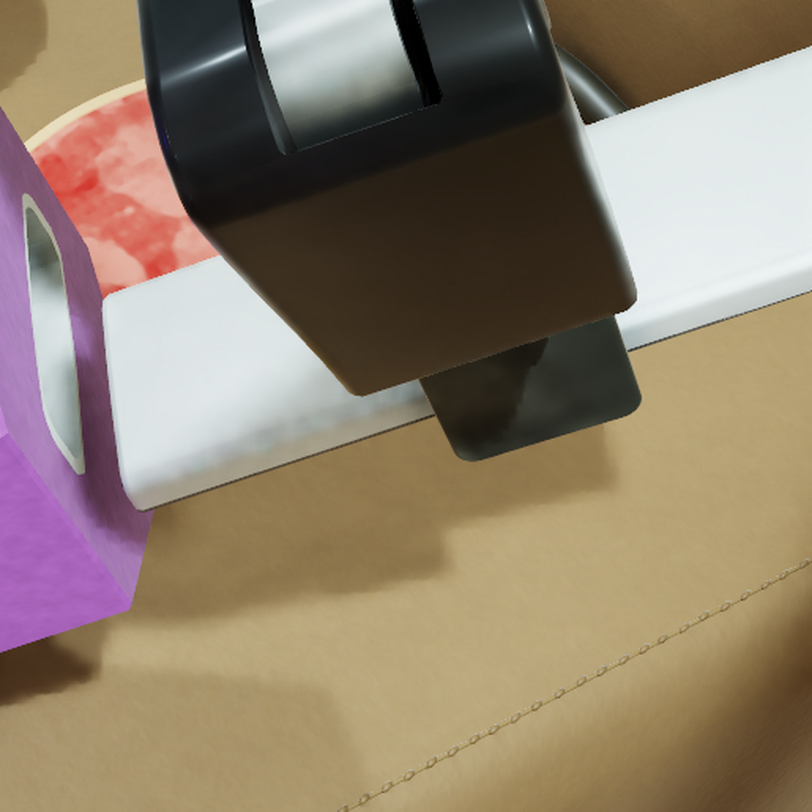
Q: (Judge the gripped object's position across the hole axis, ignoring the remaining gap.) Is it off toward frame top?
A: No
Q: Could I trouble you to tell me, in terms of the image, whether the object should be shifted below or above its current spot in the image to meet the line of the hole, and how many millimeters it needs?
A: Above, 11 mm
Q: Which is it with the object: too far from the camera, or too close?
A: Too close to the camera, 4 mm.
